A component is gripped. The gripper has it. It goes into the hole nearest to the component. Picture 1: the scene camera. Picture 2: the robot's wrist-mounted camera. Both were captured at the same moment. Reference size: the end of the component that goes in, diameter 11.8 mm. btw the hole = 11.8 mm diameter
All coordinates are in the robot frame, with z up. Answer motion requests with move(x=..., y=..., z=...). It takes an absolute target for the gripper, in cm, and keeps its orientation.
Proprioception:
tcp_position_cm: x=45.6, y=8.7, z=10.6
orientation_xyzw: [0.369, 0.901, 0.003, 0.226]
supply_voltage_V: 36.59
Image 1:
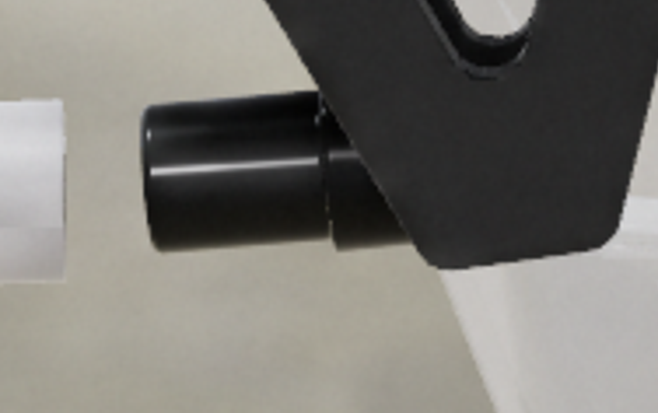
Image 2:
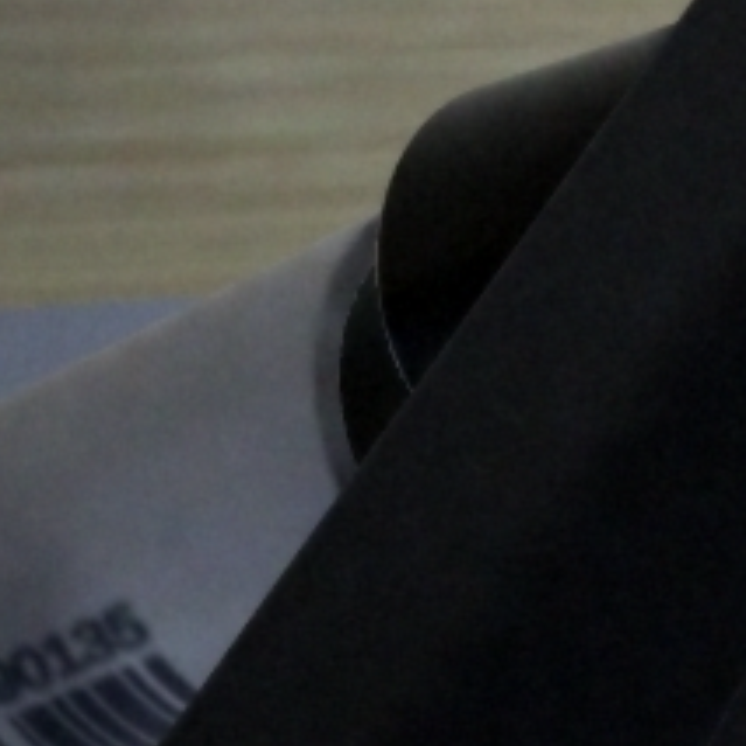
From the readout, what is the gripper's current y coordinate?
8.7 cm
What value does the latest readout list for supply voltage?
36.59 V
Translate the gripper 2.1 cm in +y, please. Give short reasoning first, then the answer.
Now at x=45.6, y=8.7, z=10.6
Move by x=0.0, y=2.1, z=0.0
x: 45.6 + 0.0 = 45.6
y: 8.7 + 2.1 = 10.8
z: 10.6 + 0.0 = 10.6
Answer: move(x=45.6, y=10.8, z=10.6)
